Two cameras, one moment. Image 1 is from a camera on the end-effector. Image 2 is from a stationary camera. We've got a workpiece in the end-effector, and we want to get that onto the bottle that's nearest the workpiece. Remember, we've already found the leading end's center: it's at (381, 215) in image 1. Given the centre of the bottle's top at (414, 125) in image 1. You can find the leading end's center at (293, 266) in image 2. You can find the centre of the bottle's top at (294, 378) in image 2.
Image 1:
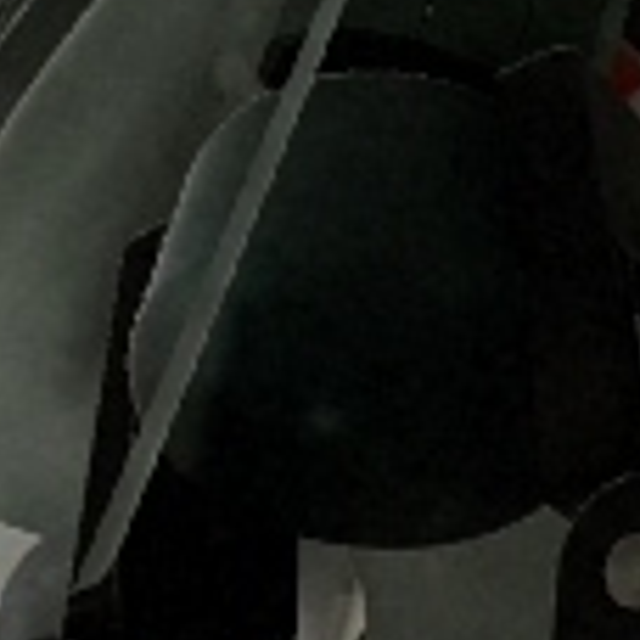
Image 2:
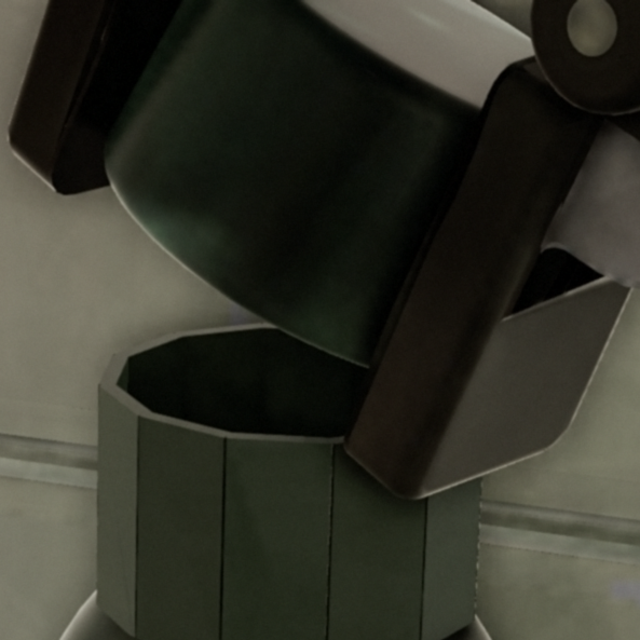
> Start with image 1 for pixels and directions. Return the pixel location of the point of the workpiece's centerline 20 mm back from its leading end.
(349, 389)
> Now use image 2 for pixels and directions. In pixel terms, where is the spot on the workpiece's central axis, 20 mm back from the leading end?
(408, 62)
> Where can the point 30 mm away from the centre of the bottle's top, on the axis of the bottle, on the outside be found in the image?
(302, 25)
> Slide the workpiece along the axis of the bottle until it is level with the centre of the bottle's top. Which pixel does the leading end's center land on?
(291, 378)
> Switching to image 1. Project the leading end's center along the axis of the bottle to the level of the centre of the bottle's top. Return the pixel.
(413, 125)
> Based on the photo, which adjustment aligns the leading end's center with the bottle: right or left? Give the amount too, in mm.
right, 0.1 mm
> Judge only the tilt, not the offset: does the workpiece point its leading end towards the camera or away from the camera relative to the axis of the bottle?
away
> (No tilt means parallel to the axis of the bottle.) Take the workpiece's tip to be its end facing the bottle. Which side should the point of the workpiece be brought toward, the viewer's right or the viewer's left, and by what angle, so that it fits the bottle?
The viewer's right, 7°
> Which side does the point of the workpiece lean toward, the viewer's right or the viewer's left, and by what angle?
The viewer's left, 7°
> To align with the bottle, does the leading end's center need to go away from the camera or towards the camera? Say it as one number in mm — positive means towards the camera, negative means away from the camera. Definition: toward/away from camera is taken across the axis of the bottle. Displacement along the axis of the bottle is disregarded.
+0.3
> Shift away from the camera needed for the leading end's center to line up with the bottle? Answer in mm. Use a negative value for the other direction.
-0.3
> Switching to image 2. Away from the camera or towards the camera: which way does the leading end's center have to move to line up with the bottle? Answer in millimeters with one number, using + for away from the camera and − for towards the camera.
-0.1
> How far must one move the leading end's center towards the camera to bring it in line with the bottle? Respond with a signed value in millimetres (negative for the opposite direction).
+0.1
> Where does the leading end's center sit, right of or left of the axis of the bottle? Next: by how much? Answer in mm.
left, 0.3 mm
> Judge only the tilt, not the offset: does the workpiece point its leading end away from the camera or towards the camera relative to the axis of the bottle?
away
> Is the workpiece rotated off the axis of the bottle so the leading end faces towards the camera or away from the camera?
away
